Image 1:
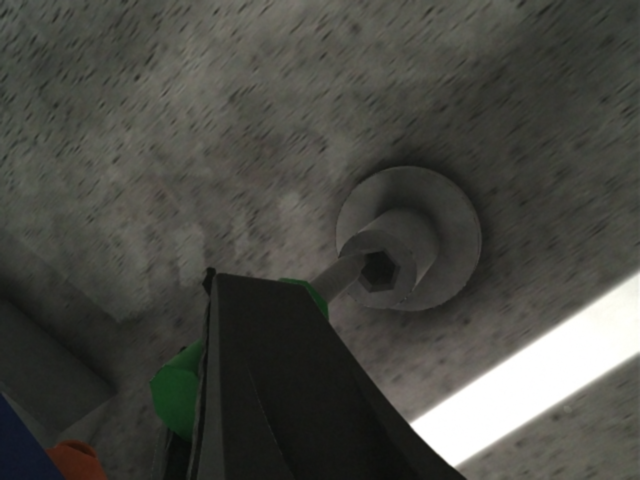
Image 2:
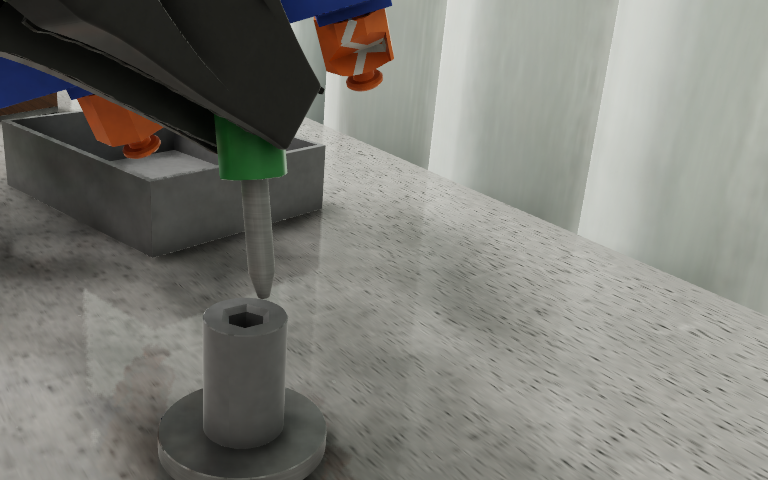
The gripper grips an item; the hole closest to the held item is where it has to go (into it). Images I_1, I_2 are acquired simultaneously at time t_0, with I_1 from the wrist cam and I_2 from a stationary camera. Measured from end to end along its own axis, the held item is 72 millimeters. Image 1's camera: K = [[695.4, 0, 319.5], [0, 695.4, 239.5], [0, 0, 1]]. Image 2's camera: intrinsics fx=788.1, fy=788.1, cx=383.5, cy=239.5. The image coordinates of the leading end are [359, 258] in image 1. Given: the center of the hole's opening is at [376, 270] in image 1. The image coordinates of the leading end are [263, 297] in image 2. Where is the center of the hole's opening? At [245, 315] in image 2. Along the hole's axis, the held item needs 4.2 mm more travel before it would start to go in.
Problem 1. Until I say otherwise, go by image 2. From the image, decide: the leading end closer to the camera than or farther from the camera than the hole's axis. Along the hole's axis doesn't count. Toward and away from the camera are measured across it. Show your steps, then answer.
Image 2: leading end at [263, 297], hole at [245, 315]
Image 1: leading end at [359, 258], hole at [376, 270]
Let g be the gap along the axis, d the offset away from image 2's camera, and s the offset to the right in image 2
s ≈ 4.6 mm
In image 2 it looks 4.7 mm out along the axis: 0.89 g + 0.46 d - 0.01 s = 4.7
In image 1 it looks 1.0 mm out along the axis: 0.37 g + 0.77 d - 0.52 s = 1.0
Solving: g = 4.1 mm, d = 2.5 mm
So: Farther

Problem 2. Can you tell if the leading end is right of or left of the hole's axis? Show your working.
Leading end at [263, 297], hole at [245, 315]
Gap along the axis ≈ 4.2 mm
Pushed straight in, it lands at [263, 311]
Its miss has a component of 17.7 px right
Scale that way ≈ 3.84 px/mm
Offset = 17.7 / 3.84 = 4.6 mm
So: Right

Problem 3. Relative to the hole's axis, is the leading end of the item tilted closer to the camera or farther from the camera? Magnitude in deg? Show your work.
If it were straight, the item would be seen about 64° from end-on
It's seen about 76° from end-on
Its tail end leans 76 - 64 = 12° farther from the camera, so its leading end points closer to the camera
So: Closer, 12 degrees

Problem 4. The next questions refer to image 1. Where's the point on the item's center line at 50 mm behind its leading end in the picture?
[253, 348]

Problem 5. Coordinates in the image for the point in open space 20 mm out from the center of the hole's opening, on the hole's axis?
[354, 291]

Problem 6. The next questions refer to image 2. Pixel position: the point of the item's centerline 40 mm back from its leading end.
[251, 145]

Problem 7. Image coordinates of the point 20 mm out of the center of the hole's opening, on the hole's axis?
[247, 244]

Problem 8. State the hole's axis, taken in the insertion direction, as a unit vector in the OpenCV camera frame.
[-0.08, 0.93, 0.36]

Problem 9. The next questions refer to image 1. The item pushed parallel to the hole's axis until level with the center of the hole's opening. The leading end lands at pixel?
[364, 254]
